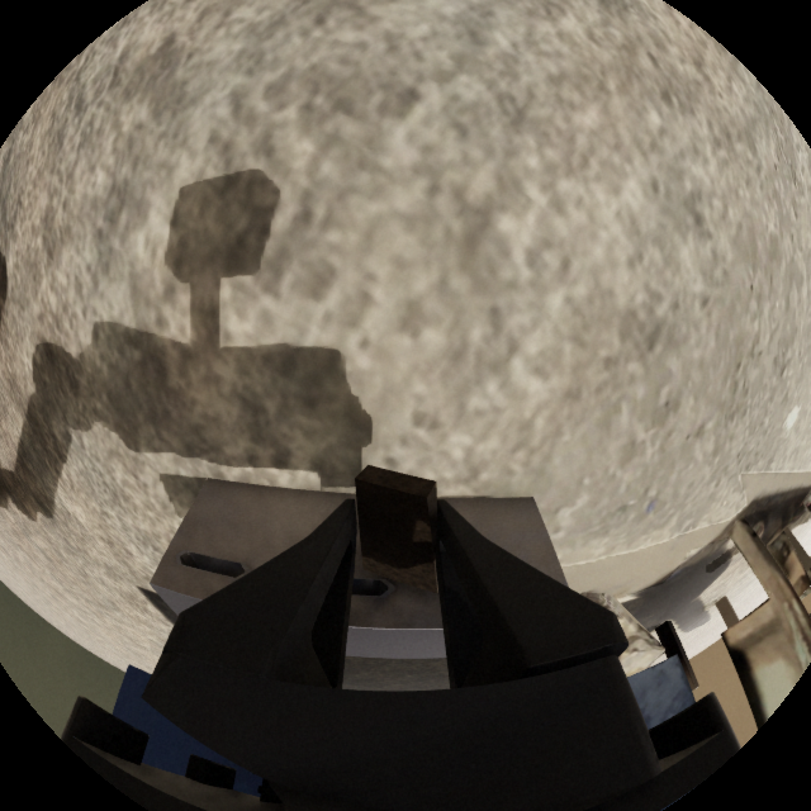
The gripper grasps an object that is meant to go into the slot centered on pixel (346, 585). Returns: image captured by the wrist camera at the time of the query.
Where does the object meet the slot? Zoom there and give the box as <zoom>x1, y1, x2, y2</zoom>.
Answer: <zoom>240, 380, 520, 660</zoom>
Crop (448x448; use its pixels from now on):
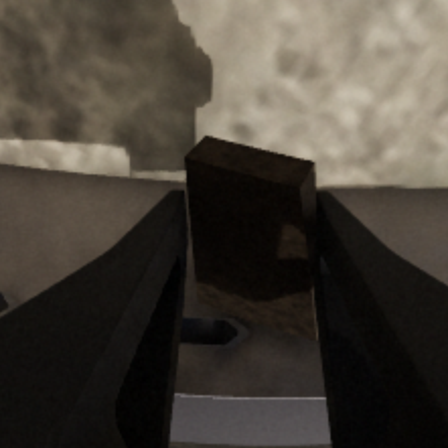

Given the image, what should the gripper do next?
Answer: Tilt the object's back end 3.9° right and 3.8° to the near side, pivoting on its leading end. Move the object 0.0229 m left. Then guide it straight in.

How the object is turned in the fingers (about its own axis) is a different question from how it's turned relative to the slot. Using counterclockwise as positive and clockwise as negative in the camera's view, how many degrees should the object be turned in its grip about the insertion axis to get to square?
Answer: +23.9°
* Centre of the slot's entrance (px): (170, 329)
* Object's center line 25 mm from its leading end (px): (254, 263)
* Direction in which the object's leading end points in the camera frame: [0.00, 0.90, 0.44]
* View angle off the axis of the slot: 29.4°
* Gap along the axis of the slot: 0.0050 m
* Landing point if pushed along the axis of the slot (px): (255, 330)
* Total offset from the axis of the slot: 0.0229 m
